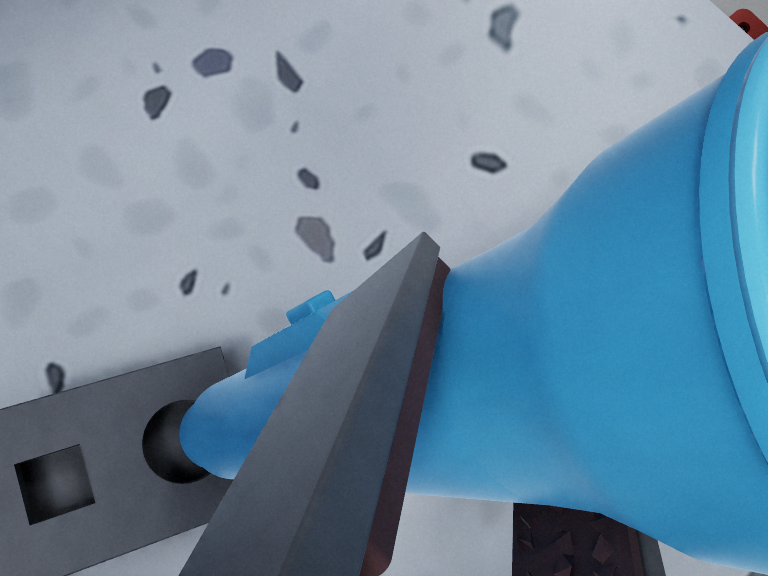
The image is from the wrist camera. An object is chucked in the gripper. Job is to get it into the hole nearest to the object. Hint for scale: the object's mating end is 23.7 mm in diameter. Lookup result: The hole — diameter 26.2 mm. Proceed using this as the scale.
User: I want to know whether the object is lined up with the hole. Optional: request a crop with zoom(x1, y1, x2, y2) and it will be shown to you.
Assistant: zoom(90, 320, 340, 570)
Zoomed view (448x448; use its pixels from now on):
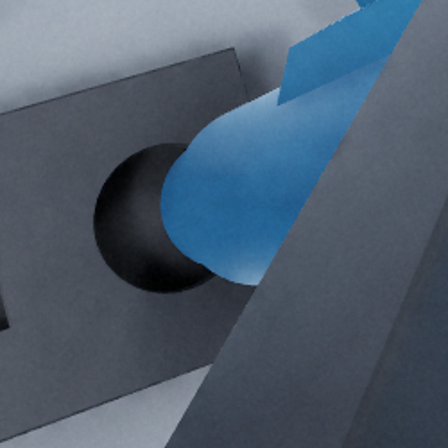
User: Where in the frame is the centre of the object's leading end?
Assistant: (222, 202)
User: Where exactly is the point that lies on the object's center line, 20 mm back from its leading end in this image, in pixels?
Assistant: (258, 194)
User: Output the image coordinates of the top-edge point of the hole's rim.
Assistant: (175, 142)
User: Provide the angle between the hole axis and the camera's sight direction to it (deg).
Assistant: 3
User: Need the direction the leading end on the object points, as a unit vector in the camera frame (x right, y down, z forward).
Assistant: [-0.49, 0.23, 0.84]
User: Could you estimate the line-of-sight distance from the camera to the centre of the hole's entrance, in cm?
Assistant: 24.2 cm
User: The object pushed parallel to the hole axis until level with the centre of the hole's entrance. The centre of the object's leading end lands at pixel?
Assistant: (221, 202)
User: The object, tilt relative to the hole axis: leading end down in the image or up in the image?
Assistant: down
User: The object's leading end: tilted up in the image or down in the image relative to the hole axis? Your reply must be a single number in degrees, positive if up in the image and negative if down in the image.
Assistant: -2
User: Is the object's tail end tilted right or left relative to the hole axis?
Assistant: right
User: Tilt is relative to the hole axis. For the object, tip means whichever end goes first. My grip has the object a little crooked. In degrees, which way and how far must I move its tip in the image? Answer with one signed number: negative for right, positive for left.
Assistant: -11°
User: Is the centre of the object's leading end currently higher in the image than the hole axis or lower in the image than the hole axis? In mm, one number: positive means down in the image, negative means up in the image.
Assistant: -2.6
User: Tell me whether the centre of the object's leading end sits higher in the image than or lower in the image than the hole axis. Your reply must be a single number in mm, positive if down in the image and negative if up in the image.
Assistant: -2.6
